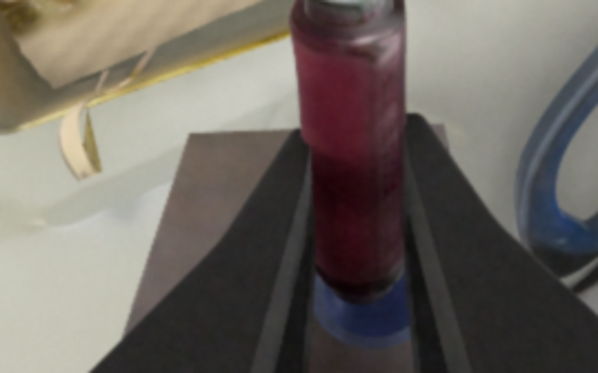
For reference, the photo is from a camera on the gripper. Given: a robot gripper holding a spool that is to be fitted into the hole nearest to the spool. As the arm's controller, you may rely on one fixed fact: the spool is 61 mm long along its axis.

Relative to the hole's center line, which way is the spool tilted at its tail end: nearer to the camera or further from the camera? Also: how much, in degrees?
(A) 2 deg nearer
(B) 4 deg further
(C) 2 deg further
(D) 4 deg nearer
D
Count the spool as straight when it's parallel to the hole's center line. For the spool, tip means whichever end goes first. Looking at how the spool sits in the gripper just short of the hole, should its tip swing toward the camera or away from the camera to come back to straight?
Its tip should swing 4° toward the camera.
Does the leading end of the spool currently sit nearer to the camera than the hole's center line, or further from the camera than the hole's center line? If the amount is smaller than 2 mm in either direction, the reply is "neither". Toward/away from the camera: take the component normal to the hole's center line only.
Further
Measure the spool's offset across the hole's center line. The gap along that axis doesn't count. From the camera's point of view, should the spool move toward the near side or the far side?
Toward the near side.
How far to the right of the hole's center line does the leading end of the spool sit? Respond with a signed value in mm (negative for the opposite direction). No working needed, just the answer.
-2
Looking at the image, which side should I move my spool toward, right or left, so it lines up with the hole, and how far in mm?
Right, 2 mm
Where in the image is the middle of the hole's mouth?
[374, 291]
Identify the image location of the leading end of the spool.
[361, 276]
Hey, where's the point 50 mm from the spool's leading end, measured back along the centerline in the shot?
[350, 38]
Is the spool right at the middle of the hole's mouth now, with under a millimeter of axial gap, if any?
Yes
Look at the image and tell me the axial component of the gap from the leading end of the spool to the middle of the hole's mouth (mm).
1 mm
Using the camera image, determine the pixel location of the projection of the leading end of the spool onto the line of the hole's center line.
[374, 287]
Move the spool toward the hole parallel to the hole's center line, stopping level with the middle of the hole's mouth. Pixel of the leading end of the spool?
[361, 280]
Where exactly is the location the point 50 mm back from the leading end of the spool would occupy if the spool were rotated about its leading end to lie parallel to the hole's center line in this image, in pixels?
[346, 26]
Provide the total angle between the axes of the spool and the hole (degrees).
4 deg
